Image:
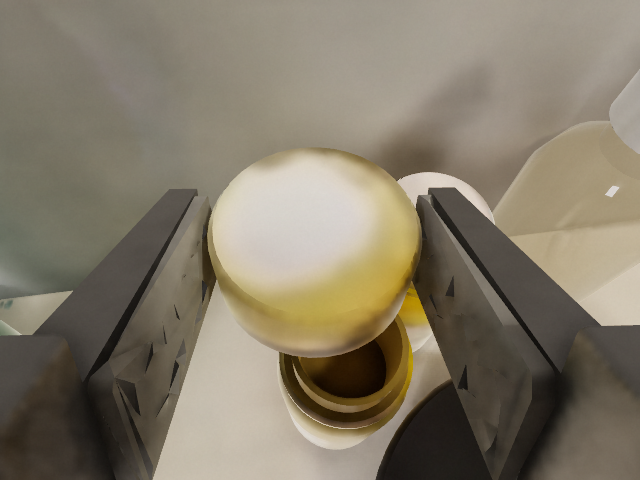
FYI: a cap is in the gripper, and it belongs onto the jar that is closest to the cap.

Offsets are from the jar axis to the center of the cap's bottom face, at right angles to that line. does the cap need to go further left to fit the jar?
no
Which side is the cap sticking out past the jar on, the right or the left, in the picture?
left
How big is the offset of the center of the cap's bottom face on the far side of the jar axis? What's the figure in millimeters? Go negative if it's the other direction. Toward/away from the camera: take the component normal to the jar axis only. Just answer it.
4.4
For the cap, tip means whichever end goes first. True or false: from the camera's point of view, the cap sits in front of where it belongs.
False
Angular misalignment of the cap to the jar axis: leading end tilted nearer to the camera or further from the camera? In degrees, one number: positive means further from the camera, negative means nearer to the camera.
-4
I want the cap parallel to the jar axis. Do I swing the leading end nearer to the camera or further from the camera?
further
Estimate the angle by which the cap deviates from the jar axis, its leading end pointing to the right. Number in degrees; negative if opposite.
0
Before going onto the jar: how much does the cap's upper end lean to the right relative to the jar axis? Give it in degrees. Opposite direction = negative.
0
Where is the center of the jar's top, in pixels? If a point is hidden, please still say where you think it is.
(349, 342)
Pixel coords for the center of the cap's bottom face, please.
(314, 268)
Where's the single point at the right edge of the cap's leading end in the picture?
(406, 280)
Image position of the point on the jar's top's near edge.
(343, 405)
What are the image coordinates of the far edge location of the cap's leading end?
(325, 197)
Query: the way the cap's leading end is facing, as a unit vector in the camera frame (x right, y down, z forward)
[-0.03, 0.55, 0.84]
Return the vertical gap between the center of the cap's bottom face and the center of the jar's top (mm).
25.9 mm
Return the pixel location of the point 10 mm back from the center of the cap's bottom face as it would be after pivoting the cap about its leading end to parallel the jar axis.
(314, 240)
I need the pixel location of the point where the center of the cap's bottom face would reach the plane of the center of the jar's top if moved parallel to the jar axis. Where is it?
(314, 318)
